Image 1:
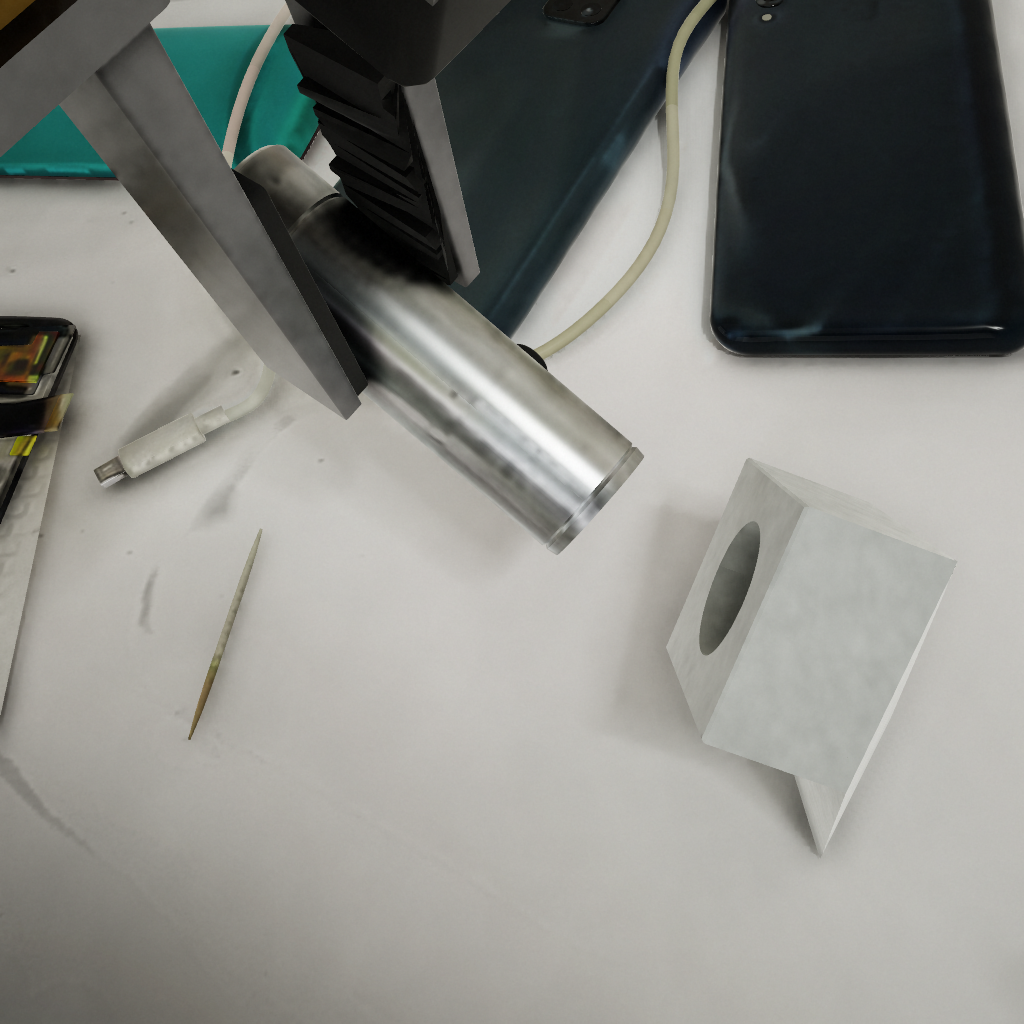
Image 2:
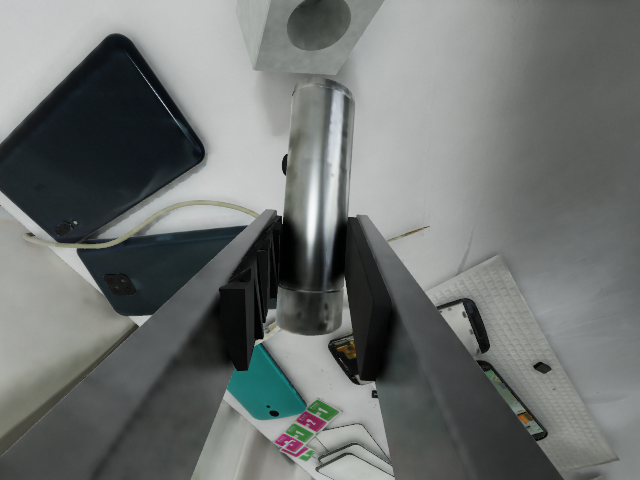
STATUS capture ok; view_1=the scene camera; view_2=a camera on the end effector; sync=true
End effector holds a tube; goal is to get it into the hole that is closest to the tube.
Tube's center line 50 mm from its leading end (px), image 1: (381, 314)

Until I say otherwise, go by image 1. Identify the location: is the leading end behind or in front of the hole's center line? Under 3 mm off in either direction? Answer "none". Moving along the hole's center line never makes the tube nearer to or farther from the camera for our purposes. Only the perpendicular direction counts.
none
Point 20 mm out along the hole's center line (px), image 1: (620, 549)
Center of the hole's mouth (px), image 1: (728, 588)

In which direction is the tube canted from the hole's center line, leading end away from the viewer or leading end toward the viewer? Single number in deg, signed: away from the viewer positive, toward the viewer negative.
-5

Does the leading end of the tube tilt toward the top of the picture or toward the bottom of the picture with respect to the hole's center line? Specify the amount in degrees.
Down, 21°

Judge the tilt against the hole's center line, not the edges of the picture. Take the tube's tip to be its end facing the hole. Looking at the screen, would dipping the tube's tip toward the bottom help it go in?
No
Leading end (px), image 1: (600, 506)
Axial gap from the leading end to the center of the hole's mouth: 26 mm
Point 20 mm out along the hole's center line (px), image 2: (335, 78)
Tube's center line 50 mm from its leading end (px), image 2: (312, 236)
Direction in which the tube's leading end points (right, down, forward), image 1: [0.75, 0.66, -0.01]
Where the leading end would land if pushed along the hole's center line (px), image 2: (304, 27)
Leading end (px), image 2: (324, 97)
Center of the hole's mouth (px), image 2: (319, 25)
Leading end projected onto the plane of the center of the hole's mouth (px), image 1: (739, 556)
